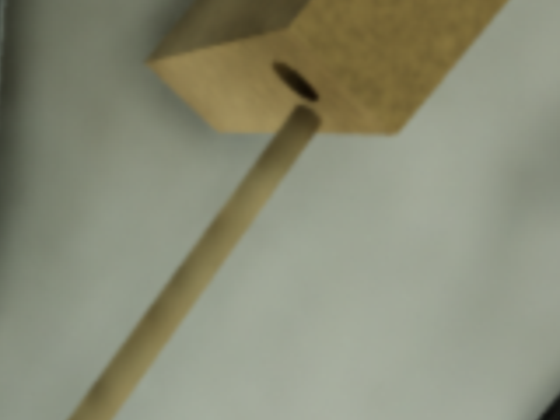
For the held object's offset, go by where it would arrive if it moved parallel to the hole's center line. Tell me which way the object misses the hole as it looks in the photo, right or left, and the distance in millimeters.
Right, 4 millimeters
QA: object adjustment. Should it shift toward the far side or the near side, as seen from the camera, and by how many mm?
Far side, 3 mm
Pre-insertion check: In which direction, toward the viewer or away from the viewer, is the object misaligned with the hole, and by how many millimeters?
Toward the viewer, 3 mm
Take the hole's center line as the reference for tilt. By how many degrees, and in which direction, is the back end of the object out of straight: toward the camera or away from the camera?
10°, toward the camera
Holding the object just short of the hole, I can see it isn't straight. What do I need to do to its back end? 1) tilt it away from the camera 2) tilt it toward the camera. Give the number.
1
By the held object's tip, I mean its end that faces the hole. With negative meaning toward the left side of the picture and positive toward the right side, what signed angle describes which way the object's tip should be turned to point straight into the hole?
+3°
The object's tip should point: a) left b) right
b
